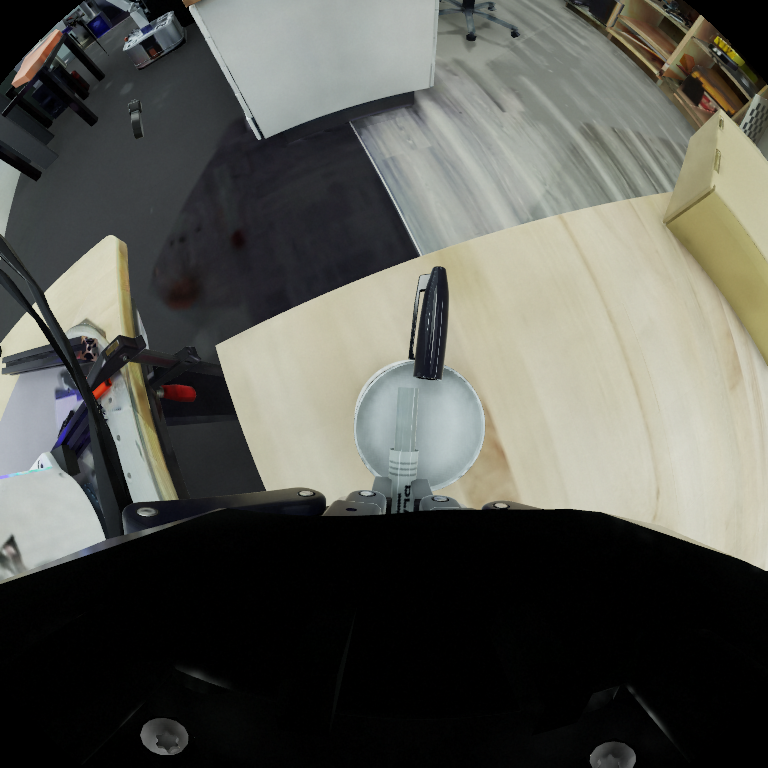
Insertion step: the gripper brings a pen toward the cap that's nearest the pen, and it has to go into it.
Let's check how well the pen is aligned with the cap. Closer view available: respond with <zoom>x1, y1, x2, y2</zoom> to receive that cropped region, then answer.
<zoom>350, 340, 460, 450</zoom>
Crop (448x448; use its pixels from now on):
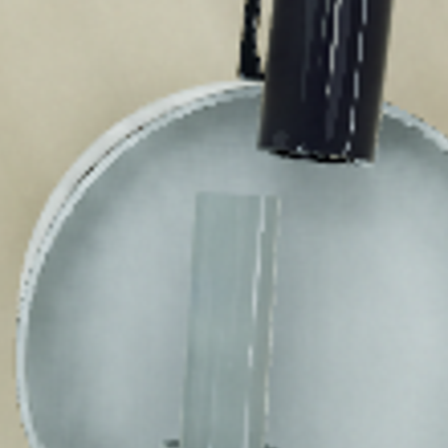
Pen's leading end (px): [236, 196]
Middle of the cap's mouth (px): [315, 158]
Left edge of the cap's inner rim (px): [266, 152]
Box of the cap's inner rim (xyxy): [266, 151, 363, 164]
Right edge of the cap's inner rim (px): [363, 164]
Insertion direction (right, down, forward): [0.13, -0.99, 0.04]
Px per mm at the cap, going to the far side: 0.7
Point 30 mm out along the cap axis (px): [278, 438]
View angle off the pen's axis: 87.0 degrees
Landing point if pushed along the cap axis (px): [243, 148]
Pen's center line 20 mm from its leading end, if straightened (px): [212, 384]
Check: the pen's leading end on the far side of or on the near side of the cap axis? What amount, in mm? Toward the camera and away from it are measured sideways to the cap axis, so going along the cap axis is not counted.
Can't tell exactly from this view: somewhere between 8.0 mm to the near side and 16.0 mm to the far side. A closer look or another angle would help.
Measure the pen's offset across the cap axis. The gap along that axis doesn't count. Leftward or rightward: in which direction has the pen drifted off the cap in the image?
Leftward
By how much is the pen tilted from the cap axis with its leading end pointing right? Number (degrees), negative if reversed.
-4.1
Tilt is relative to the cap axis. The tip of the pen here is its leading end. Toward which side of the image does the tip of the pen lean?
Left
